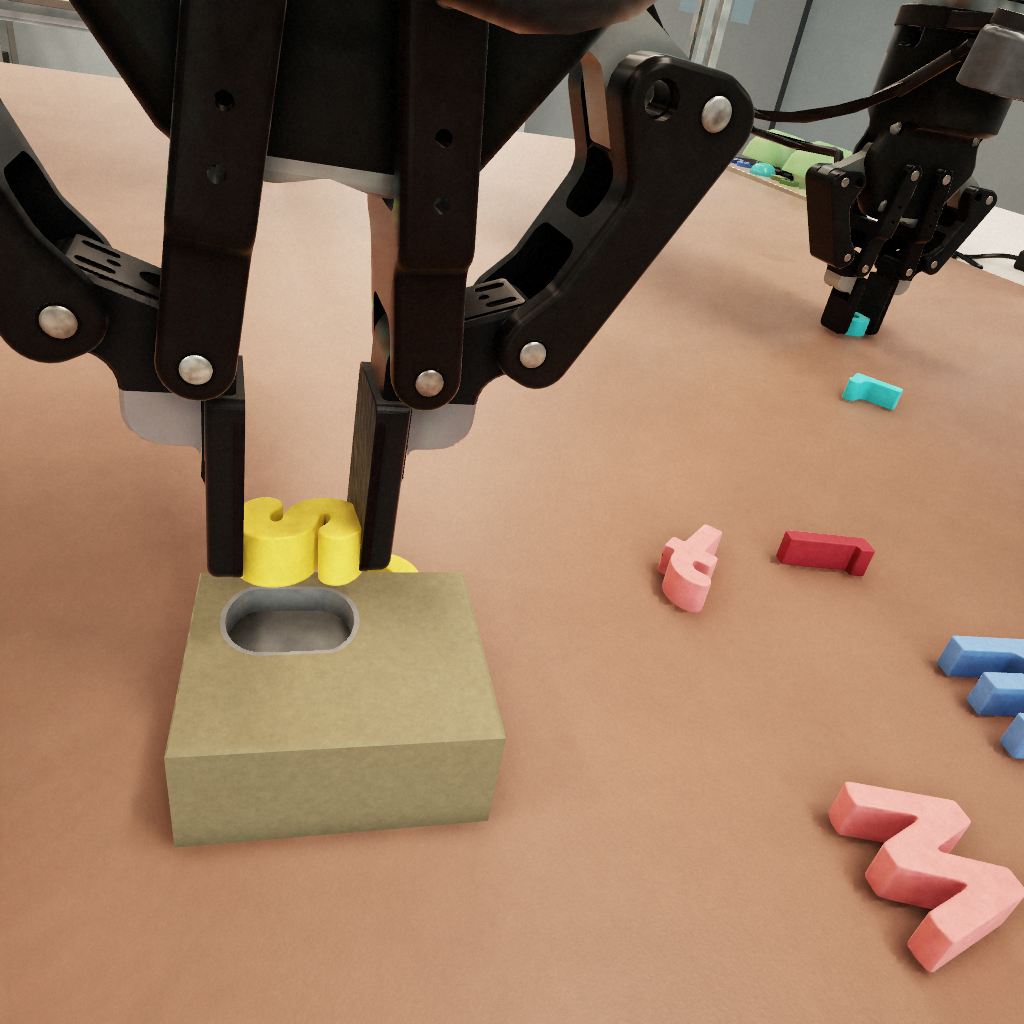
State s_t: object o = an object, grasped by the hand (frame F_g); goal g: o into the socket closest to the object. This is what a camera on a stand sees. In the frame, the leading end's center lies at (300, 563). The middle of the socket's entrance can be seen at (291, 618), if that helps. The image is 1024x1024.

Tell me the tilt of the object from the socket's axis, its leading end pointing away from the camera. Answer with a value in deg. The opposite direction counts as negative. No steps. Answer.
-8
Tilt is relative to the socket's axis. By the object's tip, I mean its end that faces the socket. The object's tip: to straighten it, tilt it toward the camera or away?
Away, by 8°.
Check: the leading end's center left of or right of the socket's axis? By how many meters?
0.0017 m right
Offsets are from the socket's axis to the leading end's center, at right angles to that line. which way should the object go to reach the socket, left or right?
left
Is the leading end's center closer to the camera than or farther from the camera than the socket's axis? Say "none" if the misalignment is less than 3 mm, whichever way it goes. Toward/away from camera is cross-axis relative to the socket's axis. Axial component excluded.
none
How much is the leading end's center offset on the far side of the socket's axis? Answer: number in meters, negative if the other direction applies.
-0.0020
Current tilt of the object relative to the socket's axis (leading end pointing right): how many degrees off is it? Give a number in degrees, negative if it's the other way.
1
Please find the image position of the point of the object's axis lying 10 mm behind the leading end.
(300, 519)
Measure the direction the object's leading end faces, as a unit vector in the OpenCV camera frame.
[-0.11, 0.91, 0.40]
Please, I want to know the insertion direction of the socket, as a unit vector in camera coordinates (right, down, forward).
[-0.15, 0.84, 0.52]
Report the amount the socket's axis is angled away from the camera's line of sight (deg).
49
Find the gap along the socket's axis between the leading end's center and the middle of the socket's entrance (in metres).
0.0162
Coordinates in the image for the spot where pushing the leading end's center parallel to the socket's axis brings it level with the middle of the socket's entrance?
(299, 624)
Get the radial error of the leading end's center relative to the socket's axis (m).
0.0027
